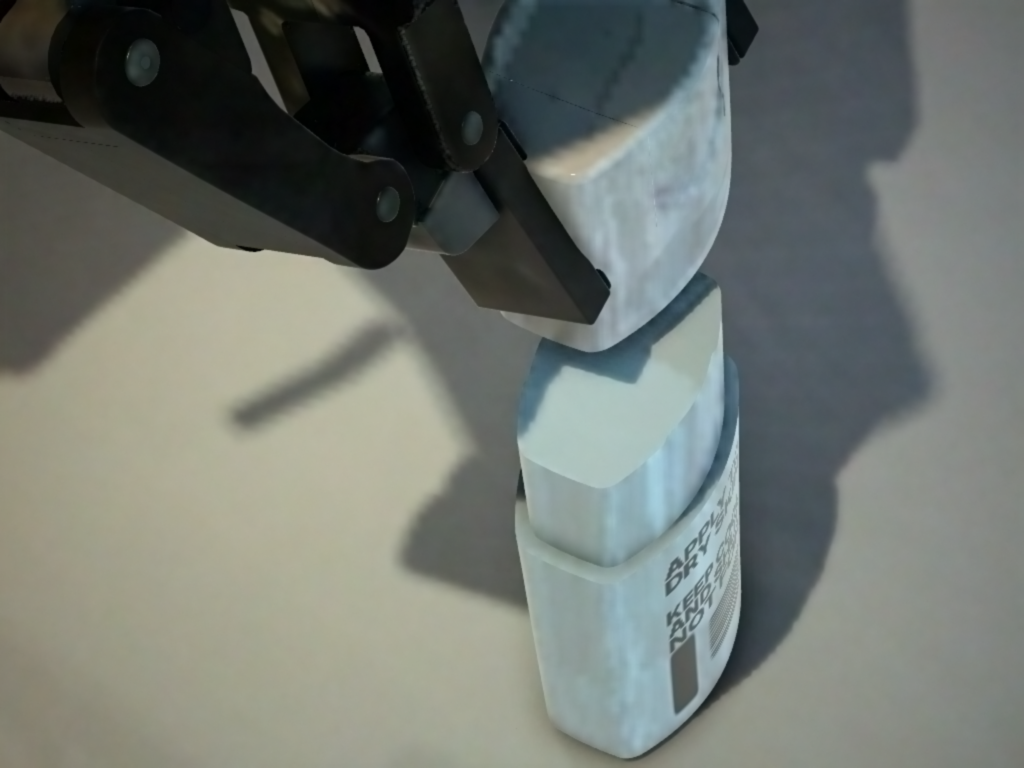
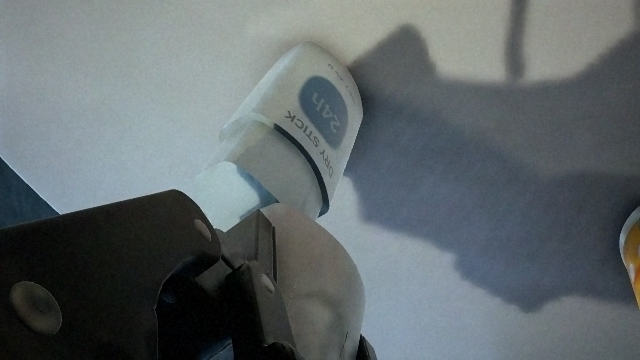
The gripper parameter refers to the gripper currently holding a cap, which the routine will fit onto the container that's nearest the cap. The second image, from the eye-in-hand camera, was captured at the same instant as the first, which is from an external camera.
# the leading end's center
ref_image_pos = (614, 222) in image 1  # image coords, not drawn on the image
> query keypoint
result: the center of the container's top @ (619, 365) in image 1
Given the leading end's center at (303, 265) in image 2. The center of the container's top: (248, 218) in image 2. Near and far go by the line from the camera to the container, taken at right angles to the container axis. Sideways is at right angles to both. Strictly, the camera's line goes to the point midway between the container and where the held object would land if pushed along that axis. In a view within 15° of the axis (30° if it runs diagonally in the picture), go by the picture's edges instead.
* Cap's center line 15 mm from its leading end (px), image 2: (290, 300)
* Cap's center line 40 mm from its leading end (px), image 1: (597, 64)

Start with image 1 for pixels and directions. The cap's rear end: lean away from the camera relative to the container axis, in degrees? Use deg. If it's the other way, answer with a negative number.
1
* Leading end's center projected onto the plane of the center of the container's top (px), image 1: (616, 245)
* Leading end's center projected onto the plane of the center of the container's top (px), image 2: (308, 251)

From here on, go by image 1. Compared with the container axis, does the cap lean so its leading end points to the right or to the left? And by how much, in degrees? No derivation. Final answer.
Right, 1 deg
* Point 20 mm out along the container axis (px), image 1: (613, 296)
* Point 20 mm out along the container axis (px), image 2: (224, 261)

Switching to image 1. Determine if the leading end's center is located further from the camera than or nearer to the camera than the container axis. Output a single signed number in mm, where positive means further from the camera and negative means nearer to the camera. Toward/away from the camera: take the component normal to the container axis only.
21

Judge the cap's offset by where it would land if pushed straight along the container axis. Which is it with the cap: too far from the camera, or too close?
Too far from the camera, 21 mm.
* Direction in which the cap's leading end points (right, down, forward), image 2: [0.21, -0.53, 0.82]

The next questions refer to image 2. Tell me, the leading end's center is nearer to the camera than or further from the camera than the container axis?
Further

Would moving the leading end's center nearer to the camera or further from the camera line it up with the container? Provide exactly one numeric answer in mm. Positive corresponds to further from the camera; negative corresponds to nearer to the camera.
-2
